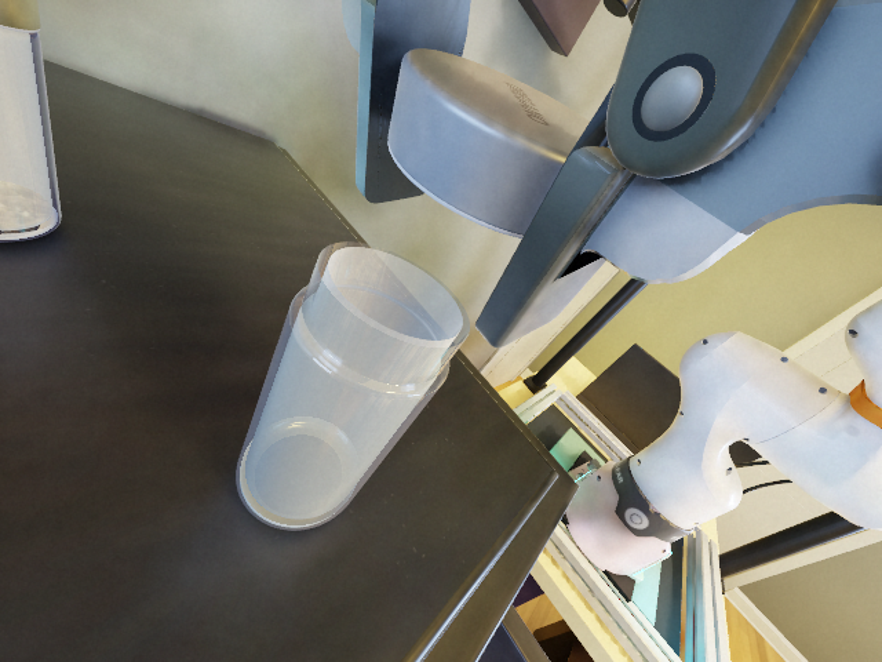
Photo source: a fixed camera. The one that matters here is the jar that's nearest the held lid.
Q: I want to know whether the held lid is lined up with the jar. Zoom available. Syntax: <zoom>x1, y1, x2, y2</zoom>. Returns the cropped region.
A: <zoom>170, 10, 690, 530</zoom>
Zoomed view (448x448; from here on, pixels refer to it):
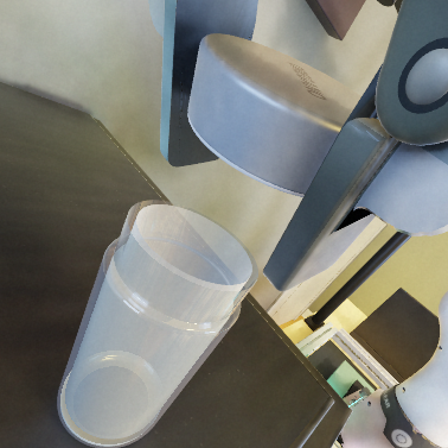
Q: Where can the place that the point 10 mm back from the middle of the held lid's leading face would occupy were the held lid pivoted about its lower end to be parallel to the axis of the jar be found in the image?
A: (301, 101)
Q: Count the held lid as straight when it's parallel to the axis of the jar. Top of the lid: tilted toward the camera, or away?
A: Toward
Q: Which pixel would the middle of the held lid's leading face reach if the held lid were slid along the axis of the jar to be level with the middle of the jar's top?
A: (201, 270)
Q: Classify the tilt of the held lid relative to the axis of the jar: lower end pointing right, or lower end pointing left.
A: right
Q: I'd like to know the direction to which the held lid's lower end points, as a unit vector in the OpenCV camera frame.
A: [-0.32, 0.61, 0.72]
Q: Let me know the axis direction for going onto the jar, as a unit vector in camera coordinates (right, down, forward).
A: [-0.50, 0.72, 0.49]
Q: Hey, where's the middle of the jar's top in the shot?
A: (182, 272)
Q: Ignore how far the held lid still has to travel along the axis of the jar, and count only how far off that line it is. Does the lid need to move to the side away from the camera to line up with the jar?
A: No
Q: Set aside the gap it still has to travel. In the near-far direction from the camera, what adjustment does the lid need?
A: Move it nearer the camera.
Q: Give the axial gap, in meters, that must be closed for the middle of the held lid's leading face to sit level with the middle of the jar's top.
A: 0.0431 m
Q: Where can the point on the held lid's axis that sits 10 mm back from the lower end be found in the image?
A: (296, 99)
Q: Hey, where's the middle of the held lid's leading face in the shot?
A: (276, 143)
